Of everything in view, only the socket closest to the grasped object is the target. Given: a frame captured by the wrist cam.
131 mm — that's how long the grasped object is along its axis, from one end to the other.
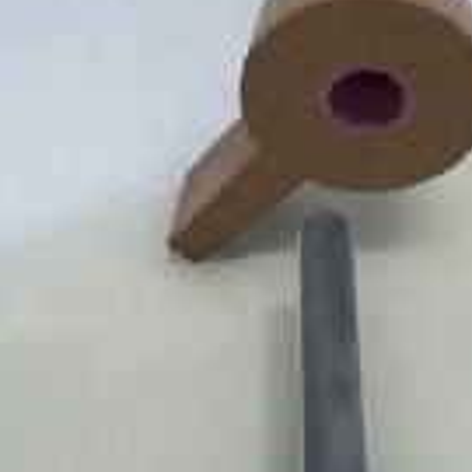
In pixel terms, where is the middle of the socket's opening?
x=366, y=100

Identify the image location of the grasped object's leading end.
x=324, y=224

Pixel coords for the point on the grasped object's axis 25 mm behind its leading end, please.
x=328, y=313

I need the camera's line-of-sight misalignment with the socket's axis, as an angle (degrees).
29°

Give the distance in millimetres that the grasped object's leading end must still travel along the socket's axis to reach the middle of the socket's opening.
20 mm

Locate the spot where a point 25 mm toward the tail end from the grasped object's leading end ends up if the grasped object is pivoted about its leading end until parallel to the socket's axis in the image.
x=319, y=303

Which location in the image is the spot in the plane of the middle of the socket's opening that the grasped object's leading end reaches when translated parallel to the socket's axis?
x=328, y=173

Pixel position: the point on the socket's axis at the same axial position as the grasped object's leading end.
x=365, y=147

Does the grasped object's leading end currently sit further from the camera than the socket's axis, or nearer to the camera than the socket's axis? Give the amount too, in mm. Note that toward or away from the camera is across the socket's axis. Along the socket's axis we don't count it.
Further, 20 mm

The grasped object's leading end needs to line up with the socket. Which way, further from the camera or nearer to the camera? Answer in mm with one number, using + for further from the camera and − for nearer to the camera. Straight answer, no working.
-20

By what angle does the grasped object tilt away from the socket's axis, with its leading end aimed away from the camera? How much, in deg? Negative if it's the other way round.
-6

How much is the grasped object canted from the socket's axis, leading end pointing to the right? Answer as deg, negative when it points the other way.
-4

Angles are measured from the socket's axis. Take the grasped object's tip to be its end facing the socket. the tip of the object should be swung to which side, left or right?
right

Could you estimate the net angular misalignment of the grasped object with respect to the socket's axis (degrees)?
8°
